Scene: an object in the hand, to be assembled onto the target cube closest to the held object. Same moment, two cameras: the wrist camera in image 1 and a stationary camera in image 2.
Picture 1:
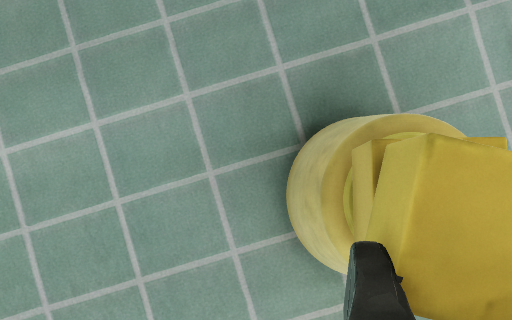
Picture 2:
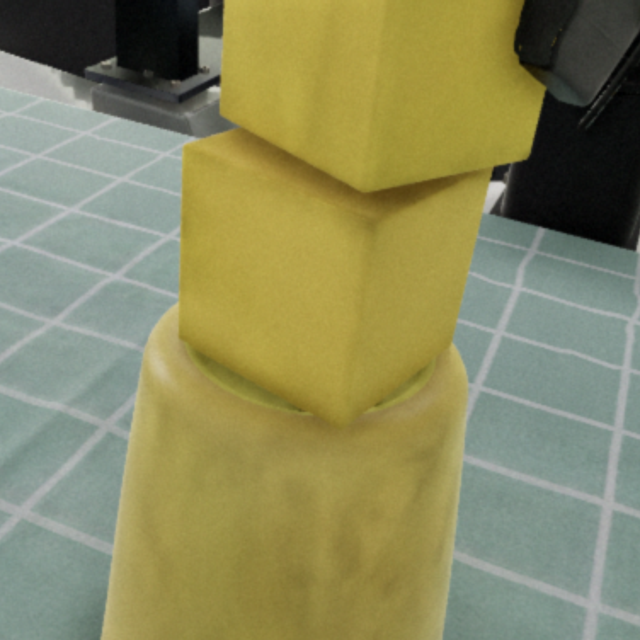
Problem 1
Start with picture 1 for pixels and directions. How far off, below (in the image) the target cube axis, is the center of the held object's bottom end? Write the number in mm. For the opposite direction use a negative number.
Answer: 5

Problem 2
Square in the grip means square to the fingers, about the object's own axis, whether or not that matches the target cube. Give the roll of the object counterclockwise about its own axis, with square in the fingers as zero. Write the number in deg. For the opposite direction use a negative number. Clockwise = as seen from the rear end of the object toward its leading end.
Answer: -12

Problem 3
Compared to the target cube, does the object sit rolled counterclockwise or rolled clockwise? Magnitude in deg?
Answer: 14° clockwise

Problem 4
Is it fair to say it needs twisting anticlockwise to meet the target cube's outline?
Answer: Yes

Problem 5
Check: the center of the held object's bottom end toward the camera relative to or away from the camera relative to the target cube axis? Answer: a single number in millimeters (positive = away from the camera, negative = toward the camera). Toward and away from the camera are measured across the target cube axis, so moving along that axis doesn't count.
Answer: -1
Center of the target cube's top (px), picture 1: (441, 204)
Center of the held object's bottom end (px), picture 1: (438, 225)
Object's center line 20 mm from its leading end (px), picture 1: (469, 233)
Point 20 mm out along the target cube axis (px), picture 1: (471, 206)
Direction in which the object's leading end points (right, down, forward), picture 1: [0.01, 0.04, 1.00]
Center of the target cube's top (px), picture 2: (343, 152)
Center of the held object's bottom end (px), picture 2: (372, 138)
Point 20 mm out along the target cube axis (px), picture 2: (361, 15)
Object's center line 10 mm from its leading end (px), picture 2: (381, 72)
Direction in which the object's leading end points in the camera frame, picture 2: [-0.11, 0.85, 0.52]
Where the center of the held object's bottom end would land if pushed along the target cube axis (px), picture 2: (370, 148)
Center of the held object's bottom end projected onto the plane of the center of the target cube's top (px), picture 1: (436, 224)

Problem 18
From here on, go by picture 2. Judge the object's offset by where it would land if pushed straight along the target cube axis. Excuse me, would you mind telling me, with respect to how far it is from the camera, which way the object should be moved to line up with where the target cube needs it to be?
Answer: Nearer the camera

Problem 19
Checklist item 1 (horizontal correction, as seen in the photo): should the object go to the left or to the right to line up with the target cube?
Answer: Left

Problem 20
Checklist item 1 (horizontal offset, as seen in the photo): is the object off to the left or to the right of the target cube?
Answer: Right
